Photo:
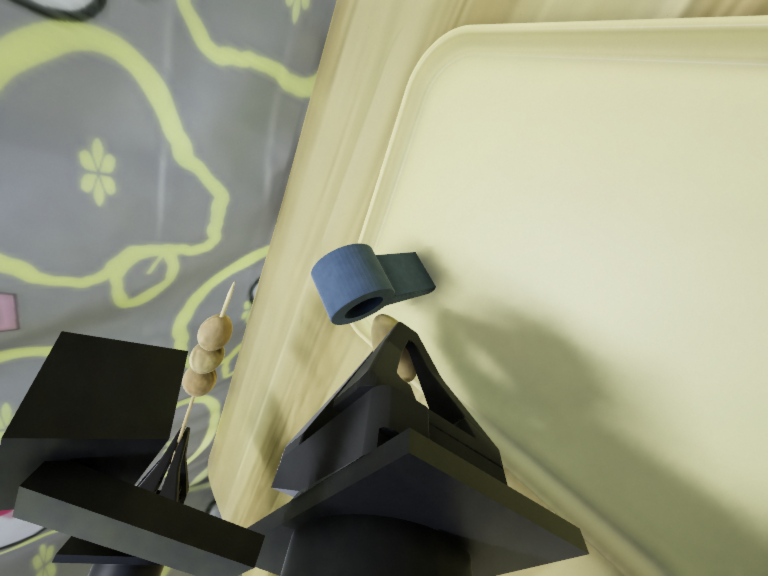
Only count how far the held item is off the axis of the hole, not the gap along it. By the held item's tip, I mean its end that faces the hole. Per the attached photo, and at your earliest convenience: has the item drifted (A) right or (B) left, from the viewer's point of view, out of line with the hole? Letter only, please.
A
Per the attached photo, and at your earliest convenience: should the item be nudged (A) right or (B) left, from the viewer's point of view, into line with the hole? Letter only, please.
B
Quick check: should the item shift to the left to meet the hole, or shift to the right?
It should shift to the left.
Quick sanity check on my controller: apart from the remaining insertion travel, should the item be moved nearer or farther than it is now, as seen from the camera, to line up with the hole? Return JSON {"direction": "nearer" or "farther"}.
{"direction": "nearer"}
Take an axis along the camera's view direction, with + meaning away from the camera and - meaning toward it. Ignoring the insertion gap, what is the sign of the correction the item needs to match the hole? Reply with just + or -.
-
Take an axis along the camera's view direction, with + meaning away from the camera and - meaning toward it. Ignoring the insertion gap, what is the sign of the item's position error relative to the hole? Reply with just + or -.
+
